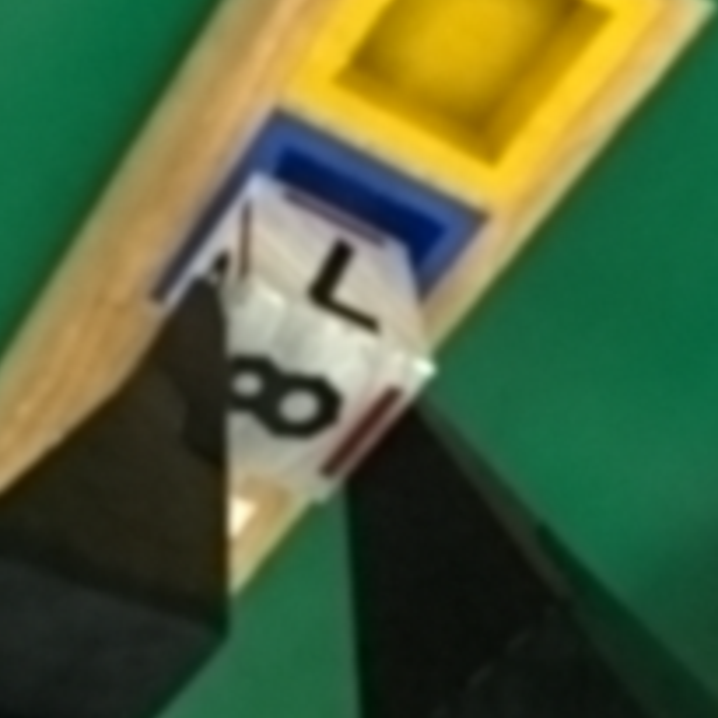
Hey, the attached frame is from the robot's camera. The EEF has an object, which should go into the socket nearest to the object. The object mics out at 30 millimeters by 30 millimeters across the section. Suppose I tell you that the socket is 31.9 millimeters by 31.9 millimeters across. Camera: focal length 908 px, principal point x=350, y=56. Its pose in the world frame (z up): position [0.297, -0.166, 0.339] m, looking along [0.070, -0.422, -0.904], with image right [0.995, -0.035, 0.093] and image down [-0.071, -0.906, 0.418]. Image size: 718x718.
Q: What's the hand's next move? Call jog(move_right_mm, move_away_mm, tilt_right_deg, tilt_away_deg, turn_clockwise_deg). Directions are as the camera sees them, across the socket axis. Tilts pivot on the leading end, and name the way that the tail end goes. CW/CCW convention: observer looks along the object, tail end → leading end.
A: jog(5.8, -2.0, 1, 1, -1)

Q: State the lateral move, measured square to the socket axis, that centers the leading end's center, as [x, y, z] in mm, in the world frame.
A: [5.8, 2.0, 0.0]

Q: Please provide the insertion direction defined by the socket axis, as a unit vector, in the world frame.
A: [0.00, 0.00, -1.00]

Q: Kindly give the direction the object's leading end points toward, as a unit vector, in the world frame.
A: [0.01, -0.02, -1.00]

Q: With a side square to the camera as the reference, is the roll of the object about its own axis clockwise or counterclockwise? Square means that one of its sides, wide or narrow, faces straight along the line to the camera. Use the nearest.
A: clockwise

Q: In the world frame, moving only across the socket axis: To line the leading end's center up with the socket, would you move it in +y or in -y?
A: +y

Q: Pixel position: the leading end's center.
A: x=286, y=272

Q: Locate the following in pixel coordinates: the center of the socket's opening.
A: x=319, y=257

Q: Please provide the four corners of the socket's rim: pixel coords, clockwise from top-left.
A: x=286, y=147, x=447, y=226, x=347, y=354, x=191, y=287

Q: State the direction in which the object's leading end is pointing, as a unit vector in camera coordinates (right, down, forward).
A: [-0.08, -0.40, 0.91]

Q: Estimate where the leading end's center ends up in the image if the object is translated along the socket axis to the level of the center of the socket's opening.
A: x=286, y=269

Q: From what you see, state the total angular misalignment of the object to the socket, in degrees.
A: 1
